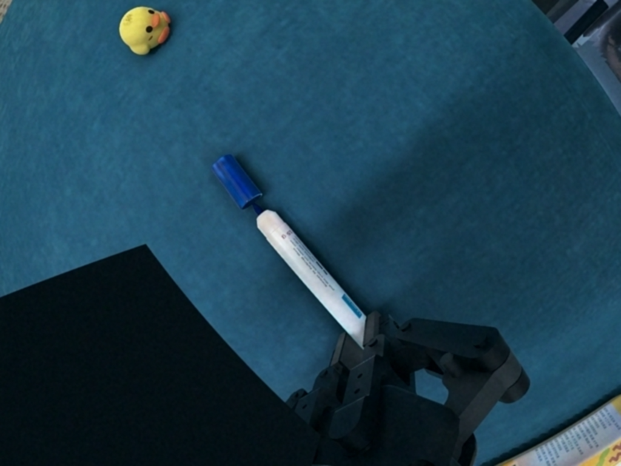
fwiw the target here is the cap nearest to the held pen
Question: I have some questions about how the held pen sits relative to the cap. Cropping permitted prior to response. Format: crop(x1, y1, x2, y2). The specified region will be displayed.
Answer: crop(210, 170, 310, 270)
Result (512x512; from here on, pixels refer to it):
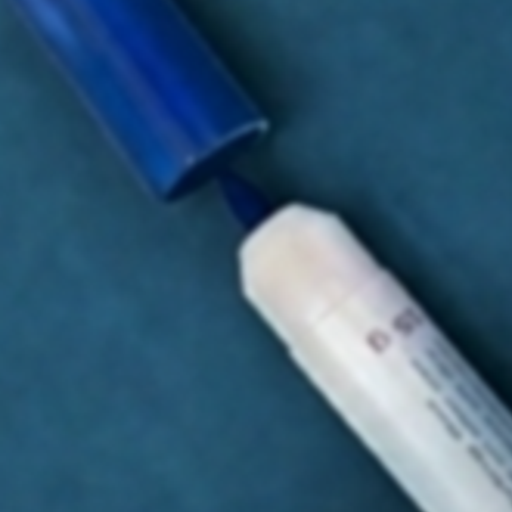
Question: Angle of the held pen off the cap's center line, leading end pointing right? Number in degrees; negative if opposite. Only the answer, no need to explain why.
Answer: -3
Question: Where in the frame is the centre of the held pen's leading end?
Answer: (222, 173)
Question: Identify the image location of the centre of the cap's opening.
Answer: (213, 164)
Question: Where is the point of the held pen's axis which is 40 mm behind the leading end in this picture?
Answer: (455, 448)
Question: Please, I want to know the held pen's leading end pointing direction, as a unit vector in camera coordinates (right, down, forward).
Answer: [-0.65, -0.76, 0.02]
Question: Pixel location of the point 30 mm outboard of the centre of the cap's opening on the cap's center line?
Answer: (377, 381)
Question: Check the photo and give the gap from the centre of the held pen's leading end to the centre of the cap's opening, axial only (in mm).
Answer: 1.1 mm
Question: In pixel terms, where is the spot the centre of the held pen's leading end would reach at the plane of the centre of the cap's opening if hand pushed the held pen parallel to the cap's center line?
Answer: (216, 166)
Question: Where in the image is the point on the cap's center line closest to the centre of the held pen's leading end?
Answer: (218, 172)
